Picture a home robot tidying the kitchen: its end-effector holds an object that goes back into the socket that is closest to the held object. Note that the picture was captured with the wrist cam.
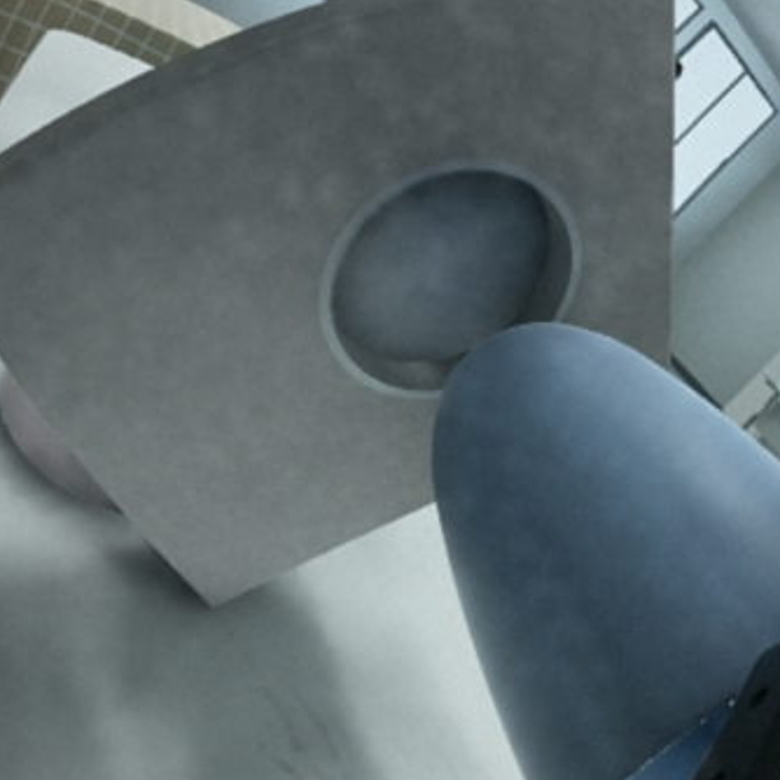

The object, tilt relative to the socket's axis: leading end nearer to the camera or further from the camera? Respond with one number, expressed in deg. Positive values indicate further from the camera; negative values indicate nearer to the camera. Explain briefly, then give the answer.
If it were straight, the object would be seen about 46° from end-on
It's seen about 41° from end-on
Its back end leans 46 - 41 = 5° nearer to the camera, so its leading end points further from the camera
=> 5

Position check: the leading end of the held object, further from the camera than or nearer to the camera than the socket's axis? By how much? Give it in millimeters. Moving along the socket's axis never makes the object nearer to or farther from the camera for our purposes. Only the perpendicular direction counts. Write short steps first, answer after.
Leading end at [523, 400], socket at [456, 288]
Gap along the axis ≈ 13.6 mm
Pushed straight in, it lands at [504, 371]
Its miss has a component of 95.3 px further from the camera
Scale that way ≈ 2.97 px/mm
Offset = 95.3 / 2.97 = 32.1 mm
=> 32.1 mm further
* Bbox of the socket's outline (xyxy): [330, 169, 572, 391]
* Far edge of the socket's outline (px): [506, 366]
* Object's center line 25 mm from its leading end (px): [561, 458]
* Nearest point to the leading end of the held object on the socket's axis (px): [474, 316]
